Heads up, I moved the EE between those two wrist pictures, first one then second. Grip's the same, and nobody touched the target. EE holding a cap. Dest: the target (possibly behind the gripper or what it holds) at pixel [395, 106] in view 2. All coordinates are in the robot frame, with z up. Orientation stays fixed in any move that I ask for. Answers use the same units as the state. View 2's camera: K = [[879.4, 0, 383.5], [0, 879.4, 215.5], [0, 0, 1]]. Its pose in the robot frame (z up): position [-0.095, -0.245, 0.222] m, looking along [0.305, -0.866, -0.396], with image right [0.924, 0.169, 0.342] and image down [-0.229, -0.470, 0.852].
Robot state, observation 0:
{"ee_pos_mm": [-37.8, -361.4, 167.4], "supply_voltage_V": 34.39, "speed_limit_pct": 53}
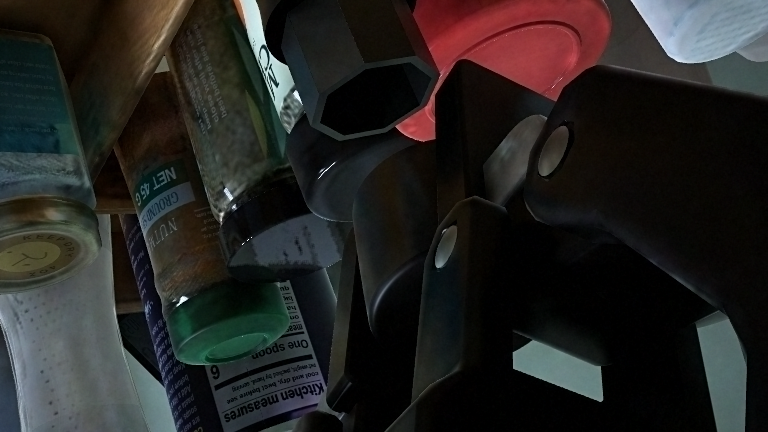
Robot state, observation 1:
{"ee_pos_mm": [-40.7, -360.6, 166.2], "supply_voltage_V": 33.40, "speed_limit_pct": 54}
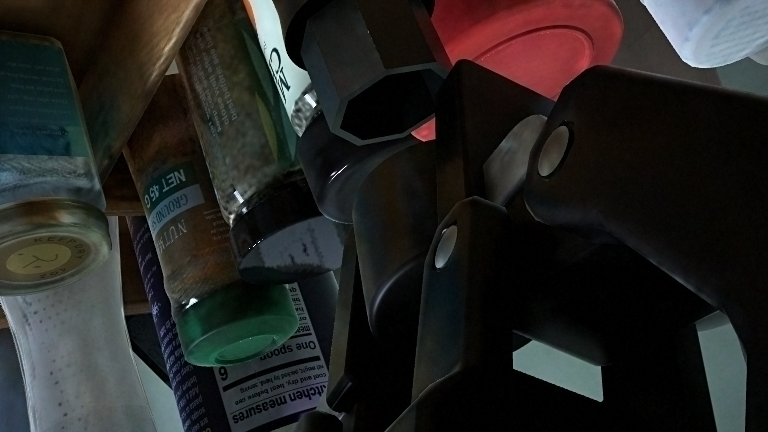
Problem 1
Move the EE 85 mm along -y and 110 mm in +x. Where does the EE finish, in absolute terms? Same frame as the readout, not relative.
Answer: [69.3, -445.6, 166.2]

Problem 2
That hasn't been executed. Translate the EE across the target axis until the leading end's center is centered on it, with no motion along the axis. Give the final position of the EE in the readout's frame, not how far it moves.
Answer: [-40.8, -360.5, 166.2]

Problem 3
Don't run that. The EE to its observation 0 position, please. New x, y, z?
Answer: [-37.8, -361.4, 167.4]
